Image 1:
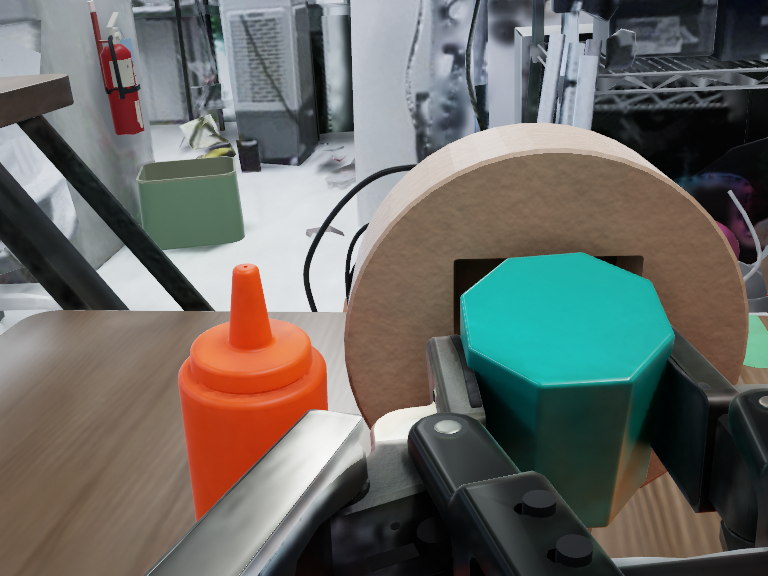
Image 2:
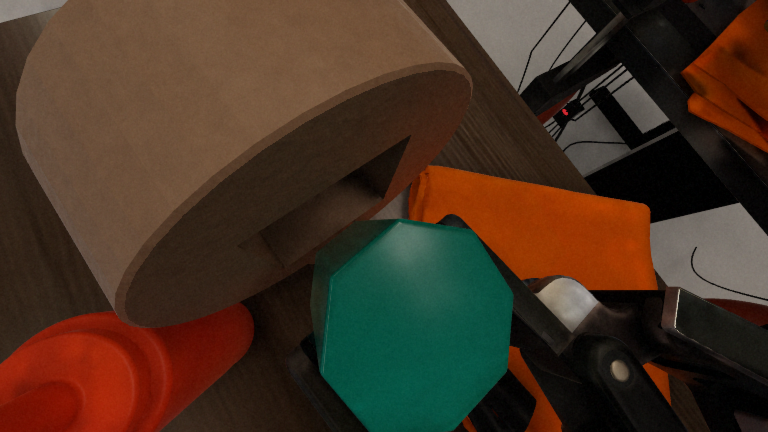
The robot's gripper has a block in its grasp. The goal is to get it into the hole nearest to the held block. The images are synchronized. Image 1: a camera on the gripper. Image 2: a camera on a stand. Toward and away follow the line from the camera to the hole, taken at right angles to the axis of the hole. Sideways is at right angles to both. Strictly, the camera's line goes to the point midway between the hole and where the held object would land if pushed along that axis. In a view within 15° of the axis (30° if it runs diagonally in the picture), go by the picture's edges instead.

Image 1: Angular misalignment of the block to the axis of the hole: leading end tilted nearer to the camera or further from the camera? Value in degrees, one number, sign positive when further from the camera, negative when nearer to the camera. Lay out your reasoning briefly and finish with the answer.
Leading end at (539, 328)
30 mm back along its center line: (571, 431)
If it were straight, that would be at (563, 395)
The difference has a component of 40.4 px further from the camera
At about 4.7 px/mm, that's 40.4 / 4.7 = 8.6 mm
Its back end leans asin(8.6 / 30) = 17° that way, so its leading end points nearer to the camera
Answer: -17
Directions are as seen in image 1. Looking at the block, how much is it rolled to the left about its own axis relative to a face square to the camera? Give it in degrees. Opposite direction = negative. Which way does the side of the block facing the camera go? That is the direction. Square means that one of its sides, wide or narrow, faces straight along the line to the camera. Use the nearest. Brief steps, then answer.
Across its leading end, its midline runs from (497, 332) to (581, 325)
Square to the camera, that would run from (498, 340) to (580, 316)
So it's rolled about 16° to the right
Answer: -16
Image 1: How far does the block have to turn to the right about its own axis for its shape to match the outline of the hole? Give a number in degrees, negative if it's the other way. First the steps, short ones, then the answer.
Across its leading end, its midline runs from (497, 332) to (581, 325)
Matched to the hole, that would run from (497, 331) to (581, 326)
So it's rolled about 2° to the left
Answer: +2
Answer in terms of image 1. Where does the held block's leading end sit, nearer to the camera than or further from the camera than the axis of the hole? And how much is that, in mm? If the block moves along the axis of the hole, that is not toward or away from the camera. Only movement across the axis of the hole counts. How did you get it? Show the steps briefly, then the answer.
Image 1: leading end at (539, 328), hole at (544, 348)
Image 2: leading end at (346, 239), hole at (335, 214)
Let g be the gap along the axis, d the offset away from image 1's camera, and s the offset to the right in image 1
s ≈ 0.4 mm
In image 1 it looks -4.3 mm out along the axis: 0.45 g + 0.89 d = -4.3
In image 2 it looks 6.4 mm out along the axis: 0.97 g + 0.23 d - 0.05 s = 6.4
Solving: g = 8.8 mm, d = -9.3 mm
Answer: Nearer, 9.3 mm
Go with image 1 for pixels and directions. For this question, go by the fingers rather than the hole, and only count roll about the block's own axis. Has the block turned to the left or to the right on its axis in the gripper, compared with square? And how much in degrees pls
0°
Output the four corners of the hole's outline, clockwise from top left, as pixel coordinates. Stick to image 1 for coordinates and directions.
(453, 259), (643, 255), (628, 430), (453, 432)
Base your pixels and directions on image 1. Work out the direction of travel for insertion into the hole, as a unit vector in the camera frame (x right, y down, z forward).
[0.03, -0.36, 0.93]
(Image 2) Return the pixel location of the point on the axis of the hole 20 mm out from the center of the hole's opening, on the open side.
(379, 273)
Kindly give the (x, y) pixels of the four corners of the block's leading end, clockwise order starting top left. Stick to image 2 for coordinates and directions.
(311, 255), (358, 217), (405, 212), (322, 283)
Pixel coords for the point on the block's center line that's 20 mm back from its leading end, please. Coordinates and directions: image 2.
(396, 301)
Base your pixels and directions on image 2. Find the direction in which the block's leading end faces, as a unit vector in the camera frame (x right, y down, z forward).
[-0.60, -0.79, -0.16]
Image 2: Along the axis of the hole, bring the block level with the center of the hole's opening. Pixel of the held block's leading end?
(325, 211)
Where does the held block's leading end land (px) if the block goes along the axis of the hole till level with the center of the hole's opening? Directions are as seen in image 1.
(533, 313)
